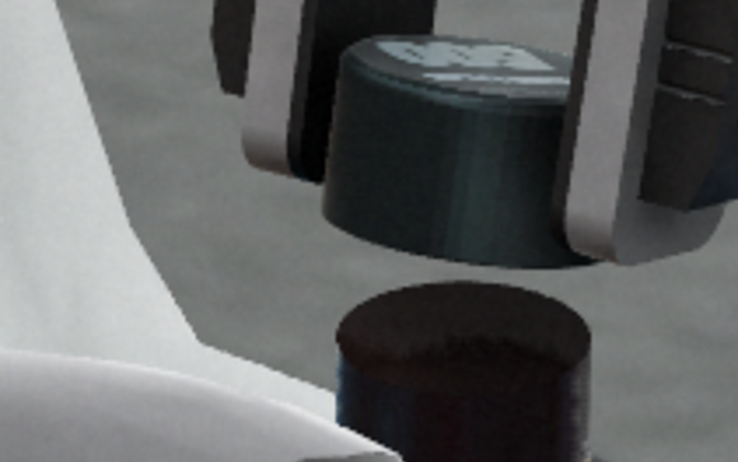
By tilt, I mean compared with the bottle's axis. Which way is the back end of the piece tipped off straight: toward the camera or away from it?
The back end is tipped away from the camera.
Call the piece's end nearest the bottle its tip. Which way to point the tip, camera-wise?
Away from the camera.
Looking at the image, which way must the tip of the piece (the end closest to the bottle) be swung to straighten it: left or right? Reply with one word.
right
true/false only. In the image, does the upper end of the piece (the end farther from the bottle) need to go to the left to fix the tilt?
true
